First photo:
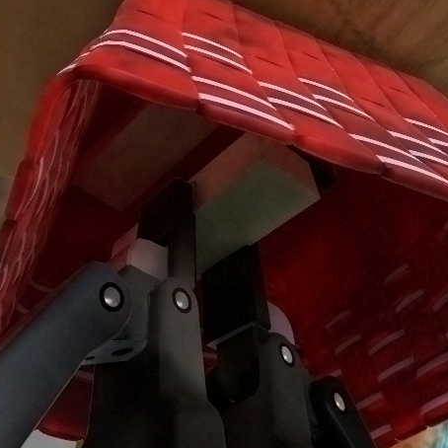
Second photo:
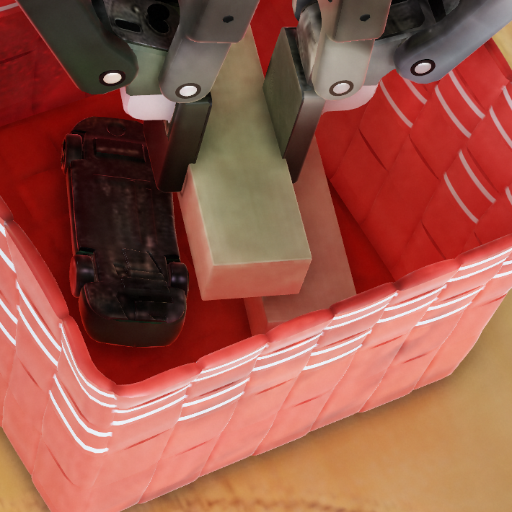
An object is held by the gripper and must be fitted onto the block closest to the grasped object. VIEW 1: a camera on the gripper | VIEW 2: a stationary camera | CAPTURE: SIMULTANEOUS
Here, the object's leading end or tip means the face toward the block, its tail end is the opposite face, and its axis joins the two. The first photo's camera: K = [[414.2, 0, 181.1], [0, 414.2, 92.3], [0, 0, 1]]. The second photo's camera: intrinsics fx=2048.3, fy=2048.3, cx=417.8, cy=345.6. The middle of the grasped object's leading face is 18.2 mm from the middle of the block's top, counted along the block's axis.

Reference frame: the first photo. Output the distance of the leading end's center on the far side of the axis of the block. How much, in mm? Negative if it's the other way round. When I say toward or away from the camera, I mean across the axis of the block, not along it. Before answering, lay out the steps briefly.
The first photo: leading end at (202, 206), block at (152, 145)
The second photo: leading end at (219, 169), block at (285, 196)
Let g be the gap along the axis, d the offset away from the first photo's camera, and s the offset to the right in the first photo
s ≈ 19.5 mm
In the first photo it looks 18.4 mm out along the axis: 0.65 g + 0.76 d - 0.07 s = 18.4
In the second photo it looks -17.6 mm across the axis (right is positive): -0.91 d - 0.41 s = -17.6
Solving: g = 18.1 mm, d = 10.6 mm
So: 10.6
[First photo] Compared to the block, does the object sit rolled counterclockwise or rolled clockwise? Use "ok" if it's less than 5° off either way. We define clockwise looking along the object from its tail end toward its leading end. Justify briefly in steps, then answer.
Across its leading end, its midline runs from (176, 190) to (227, 221)
Matched to the block, that would run from (176, 189) to (227, 221)
So it's rolled about 1° counterclockwise
So: ok
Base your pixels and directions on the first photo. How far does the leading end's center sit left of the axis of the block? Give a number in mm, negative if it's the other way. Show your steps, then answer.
Leading end at (202, 206), block at (152, 145)
Gap along the axis ≈ 18.2 mm
Pushed straight on, it lands at (202, 169)
Its miss has a component of 51.3 px right
Scale that way ≈ 2.63 px/mm
Offset = 51.3 / 2.63 = 19.5 mm
So: -19.5
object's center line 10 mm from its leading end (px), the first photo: (203, 229)
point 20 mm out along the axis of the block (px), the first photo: (146, 184)
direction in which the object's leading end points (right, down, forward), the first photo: [0.03, -0.55, 0.84]
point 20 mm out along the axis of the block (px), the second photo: (302, 151)
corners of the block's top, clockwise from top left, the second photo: (210, 82), (302, 80), (364, 317), (266, 323)
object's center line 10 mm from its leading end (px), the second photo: (226, 145)
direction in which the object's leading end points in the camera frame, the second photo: [-0.26, 0.52, 0.81]
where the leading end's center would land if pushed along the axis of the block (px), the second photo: (205, 211)
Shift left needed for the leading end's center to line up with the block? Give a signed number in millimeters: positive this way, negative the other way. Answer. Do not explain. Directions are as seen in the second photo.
-18.0
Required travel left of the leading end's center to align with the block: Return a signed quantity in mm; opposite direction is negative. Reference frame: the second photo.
-18.0
